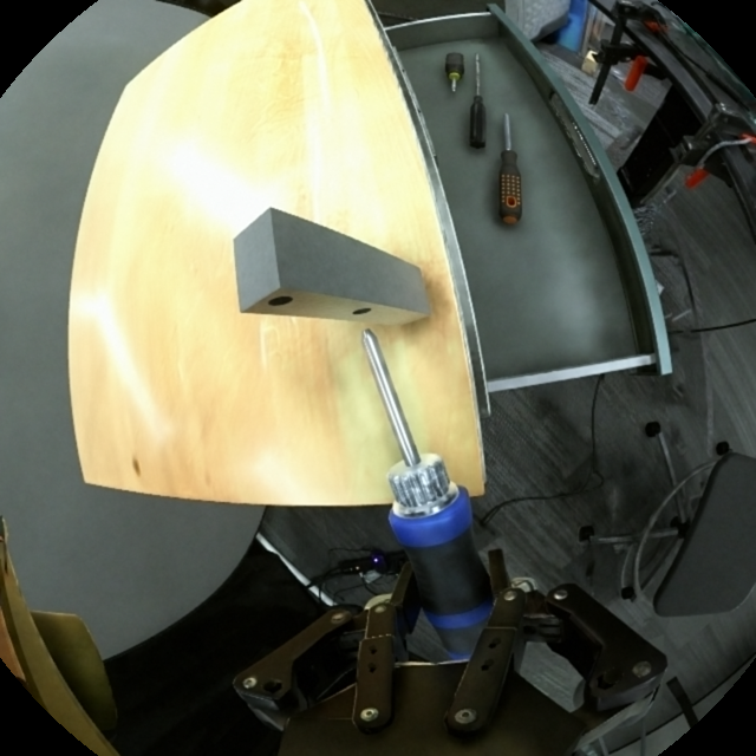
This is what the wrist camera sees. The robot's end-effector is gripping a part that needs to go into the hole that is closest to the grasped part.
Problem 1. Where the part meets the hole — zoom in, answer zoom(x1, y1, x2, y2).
zoom(290, 280, 410, 400)
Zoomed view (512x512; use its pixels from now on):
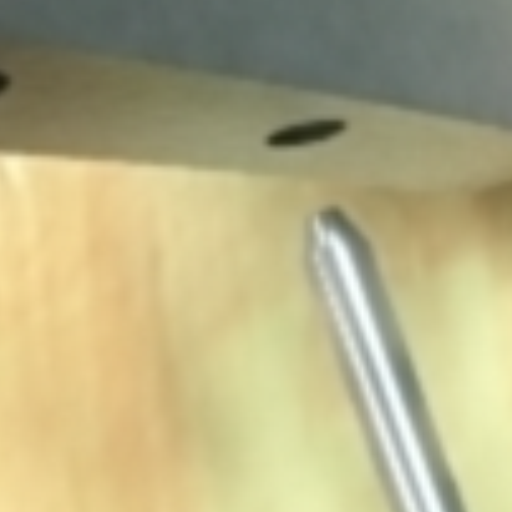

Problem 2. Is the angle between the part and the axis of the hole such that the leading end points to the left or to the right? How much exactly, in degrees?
left, 7°

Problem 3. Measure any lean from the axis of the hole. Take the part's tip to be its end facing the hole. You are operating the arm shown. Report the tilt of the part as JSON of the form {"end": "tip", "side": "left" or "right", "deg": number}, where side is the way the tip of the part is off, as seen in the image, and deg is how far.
{"end": "tip", "side": "left", "deg": 7}

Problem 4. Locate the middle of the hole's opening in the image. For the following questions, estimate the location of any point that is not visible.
(306, 133)

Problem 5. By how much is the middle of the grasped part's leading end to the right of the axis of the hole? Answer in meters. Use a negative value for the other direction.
0.000

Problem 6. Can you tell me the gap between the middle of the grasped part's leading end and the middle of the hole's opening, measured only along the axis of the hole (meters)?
0.007 m

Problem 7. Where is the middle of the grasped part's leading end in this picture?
(321, 212)

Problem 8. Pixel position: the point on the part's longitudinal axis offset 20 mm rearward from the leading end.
(393, 416)

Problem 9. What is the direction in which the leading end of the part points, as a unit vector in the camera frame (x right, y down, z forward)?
[-0.33, -0.94, -0.04]

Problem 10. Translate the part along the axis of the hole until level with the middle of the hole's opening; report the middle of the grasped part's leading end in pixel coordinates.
(305, 140)
